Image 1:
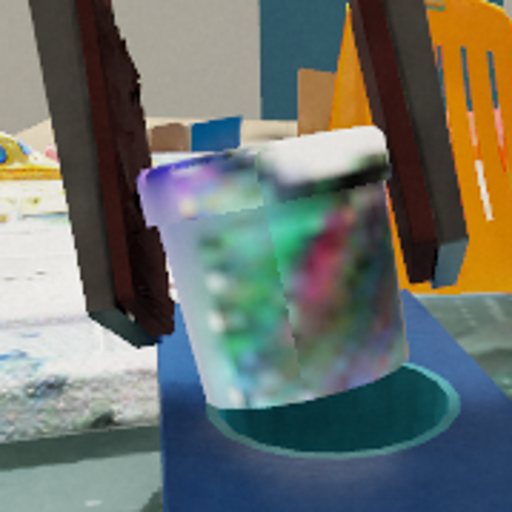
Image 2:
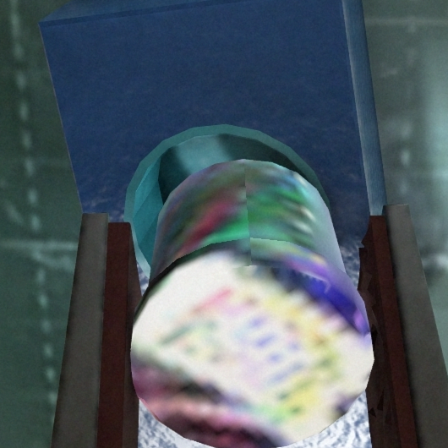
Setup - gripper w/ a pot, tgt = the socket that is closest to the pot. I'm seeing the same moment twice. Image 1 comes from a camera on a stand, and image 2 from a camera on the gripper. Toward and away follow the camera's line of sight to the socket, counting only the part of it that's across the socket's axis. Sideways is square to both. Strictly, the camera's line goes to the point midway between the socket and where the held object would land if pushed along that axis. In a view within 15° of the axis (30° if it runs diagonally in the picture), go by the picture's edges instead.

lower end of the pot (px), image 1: [308, 374]
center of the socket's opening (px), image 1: [334, 398]
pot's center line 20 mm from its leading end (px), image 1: [278, 230]
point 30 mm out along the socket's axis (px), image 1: [334, 184]
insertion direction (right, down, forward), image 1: [-0.02, 0.96, 0.28]
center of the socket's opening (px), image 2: [227, 225]
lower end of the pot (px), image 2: [244, 234]
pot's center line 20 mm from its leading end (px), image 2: [249, 315]
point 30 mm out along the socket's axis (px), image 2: [187, 316]
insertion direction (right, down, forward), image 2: [0.15, -0.35, 0.92]
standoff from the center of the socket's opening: 3.8 mm
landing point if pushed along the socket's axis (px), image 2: [247, 224]
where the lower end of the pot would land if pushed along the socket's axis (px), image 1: [309, 400]
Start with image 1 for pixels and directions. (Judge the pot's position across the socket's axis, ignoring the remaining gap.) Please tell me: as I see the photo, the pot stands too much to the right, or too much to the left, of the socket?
Too much to the left
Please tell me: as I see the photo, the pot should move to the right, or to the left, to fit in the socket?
To the right
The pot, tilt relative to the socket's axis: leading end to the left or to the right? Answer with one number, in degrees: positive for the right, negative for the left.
12
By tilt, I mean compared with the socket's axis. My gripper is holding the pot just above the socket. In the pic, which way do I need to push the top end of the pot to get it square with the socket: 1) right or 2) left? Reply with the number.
1
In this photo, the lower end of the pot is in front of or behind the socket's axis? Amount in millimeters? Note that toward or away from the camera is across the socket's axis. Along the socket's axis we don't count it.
in front, 0.4 mm
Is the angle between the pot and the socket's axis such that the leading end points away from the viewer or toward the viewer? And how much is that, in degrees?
toward, 10 degrees
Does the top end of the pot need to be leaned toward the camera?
Yes
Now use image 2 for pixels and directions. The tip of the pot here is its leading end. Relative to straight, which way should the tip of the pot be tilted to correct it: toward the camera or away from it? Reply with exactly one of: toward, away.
away
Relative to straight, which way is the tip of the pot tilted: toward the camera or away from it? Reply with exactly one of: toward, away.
toward
